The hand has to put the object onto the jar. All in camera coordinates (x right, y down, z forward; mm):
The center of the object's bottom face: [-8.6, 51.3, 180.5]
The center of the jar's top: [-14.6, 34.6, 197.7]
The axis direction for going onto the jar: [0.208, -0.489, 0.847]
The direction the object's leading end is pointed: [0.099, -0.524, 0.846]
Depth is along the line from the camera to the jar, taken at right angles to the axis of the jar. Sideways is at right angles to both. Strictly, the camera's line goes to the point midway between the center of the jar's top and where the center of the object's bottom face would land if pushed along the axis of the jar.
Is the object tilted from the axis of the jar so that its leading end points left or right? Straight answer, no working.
left
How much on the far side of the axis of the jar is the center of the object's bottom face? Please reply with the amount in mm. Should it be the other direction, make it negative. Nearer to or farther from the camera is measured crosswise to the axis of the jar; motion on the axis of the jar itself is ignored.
2
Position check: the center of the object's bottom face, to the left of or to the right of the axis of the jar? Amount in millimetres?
12 mm right
